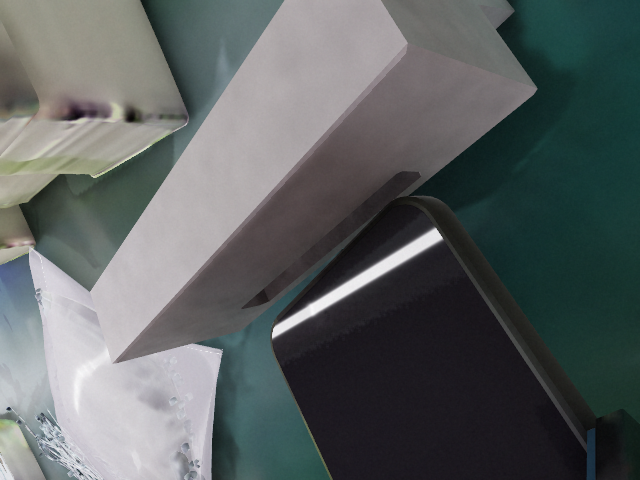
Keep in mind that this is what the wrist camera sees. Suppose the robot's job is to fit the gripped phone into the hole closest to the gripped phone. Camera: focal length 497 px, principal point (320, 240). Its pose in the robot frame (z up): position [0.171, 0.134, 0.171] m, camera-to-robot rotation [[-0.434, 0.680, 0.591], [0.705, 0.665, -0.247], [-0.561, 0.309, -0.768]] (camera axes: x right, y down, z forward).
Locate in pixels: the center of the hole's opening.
(319, 250)
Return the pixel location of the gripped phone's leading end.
(334, 265)
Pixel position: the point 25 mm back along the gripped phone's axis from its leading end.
(375, 339)
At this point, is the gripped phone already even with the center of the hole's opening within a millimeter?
no
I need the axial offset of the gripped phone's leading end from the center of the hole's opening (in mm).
7
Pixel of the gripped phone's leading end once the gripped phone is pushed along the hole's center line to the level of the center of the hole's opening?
(325, 246)
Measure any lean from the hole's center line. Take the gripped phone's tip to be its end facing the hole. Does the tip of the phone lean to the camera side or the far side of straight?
It leans to the far side, by 4°.
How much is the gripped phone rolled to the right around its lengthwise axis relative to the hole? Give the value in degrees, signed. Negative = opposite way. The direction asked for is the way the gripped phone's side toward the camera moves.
-1
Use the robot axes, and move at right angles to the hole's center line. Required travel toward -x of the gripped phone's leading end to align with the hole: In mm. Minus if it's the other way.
-3
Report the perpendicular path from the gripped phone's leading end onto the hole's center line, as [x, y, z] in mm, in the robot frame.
[2.7, -0.7, 0.0]
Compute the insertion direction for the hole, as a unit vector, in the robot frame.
[-0.22, -0.94, -0.27]
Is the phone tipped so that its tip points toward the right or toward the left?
Its tip points toward the left.
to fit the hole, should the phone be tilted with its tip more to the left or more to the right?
right
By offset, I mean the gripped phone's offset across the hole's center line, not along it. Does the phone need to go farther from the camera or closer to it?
Farther from the camera, by 2 mm.
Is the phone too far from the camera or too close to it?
Too close to the camera, by 2 mm.
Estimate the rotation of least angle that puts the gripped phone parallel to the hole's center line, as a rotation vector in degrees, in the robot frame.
[-1, 2, -5]
